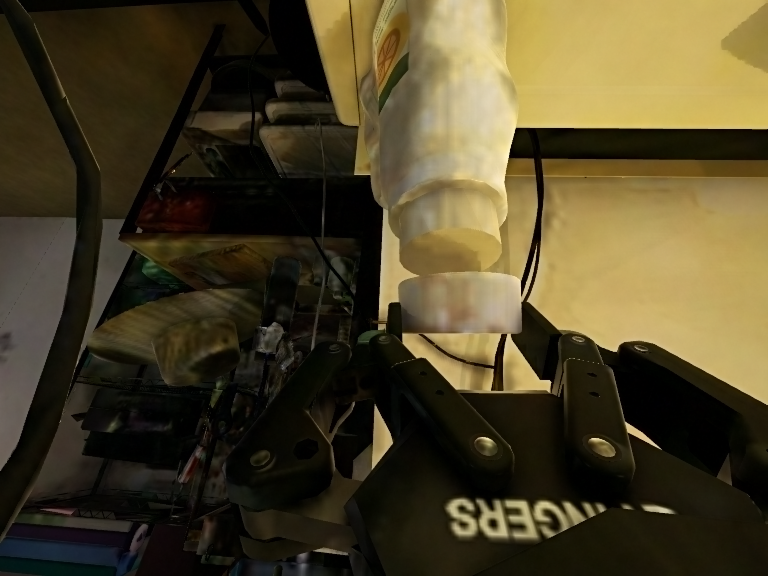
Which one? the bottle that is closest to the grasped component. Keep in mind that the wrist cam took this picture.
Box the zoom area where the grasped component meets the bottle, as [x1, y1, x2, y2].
[340, 190, 550, 400]
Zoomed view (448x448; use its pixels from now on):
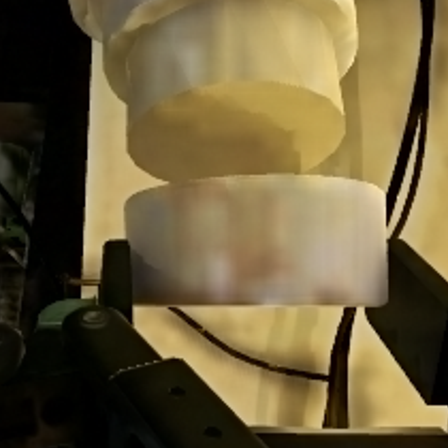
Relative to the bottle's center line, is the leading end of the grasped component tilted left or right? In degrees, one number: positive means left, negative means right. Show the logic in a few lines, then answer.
Leading end at (248, 198)
20 mm back along its center line: (251, 279)
If it were straight, that would be at (255, 275)
The difference has a component of 4.1 px left
At about 4.29 px/mm, that's 4.1 / 4.29 = 1.0 mm
Its back end leans asin(1.0 / 20) = 3° that way, so its leading end points right
Answer: -3
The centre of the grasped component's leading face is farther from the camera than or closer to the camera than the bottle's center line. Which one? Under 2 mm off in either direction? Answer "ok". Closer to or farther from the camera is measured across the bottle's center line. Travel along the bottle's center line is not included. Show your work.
Leading end at (248, 198), bottle at (232, 143)
Gap along the axis ≈ 16.0 mm
Pushed straight on, it lands at (243, 141)
Its miss has a component of 0.6 px closer to the camera
Scale that way ≈ 1.91 px/mm
Offset = 0.6 / 1.91 = 0.3 mm
Answer: ok
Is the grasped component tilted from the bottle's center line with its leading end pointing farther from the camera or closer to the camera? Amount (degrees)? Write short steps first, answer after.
If it were straight, the grasped component would be seen about 65° from end-on
It's seen about 81° from end-on
Its back end leans 81 - 65 = 16° farther from the camera, so its leading end points closer to the camera
Answer: Closer, 16 deg
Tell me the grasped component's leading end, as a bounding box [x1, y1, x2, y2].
[124, 172, 383, 215]
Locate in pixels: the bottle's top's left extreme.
(126, 153)
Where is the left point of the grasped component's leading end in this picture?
(126, 202)
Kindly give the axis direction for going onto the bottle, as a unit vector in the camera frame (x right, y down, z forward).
[0.02, -0.91, 0.41]
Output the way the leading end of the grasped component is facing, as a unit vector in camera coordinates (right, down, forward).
[0.00, -0.99, 0.15]
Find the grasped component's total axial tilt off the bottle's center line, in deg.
16 deg
